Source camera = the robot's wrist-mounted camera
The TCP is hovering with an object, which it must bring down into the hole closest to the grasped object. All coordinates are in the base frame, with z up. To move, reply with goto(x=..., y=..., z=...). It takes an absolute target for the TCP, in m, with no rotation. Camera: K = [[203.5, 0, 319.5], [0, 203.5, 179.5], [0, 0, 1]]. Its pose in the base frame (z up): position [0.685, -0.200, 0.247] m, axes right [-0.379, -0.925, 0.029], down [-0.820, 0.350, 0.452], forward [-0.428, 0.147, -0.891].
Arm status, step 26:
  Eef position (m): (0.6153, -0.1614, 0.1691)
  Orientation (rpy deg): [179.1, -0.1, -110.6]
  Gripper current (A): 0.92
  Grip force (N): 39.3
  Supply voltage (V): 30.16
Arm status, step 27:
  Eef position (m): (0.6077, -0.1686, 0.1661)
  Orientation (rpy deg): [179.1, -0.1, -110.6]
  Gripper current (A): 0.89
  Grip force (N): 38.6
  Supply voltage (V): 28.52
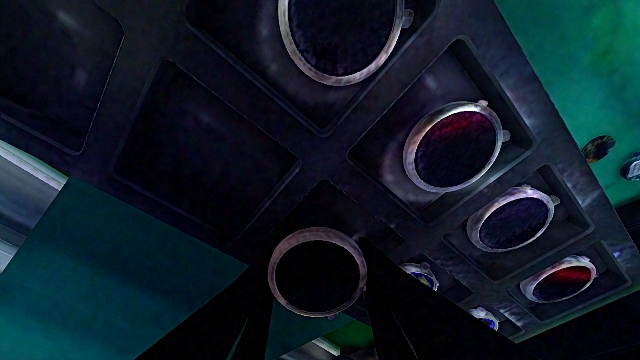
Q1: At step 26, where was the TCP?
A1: (0.6153, -0.1614, 0.1691)

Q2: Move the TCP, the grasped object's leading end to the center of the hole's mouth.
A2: goto(x=0.6006, y=-0.1744, z=0.1487)

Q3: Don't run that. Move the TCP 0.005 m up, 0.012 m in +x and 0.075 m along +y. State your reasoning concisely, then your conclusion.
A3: Now at (0.6077, -0.1686, 0.1661)
Move by (0.0120, 0.0750, 0.0050)
x: 0.6077 + 0.0120 = 0.6197
y: -0.1686 + 0.0750 = -0.0936
z: 0.1661 + 0.0050 = 0.1711
Final answer: goto(x=0.6197, y=-0.0936, z=0.1711)
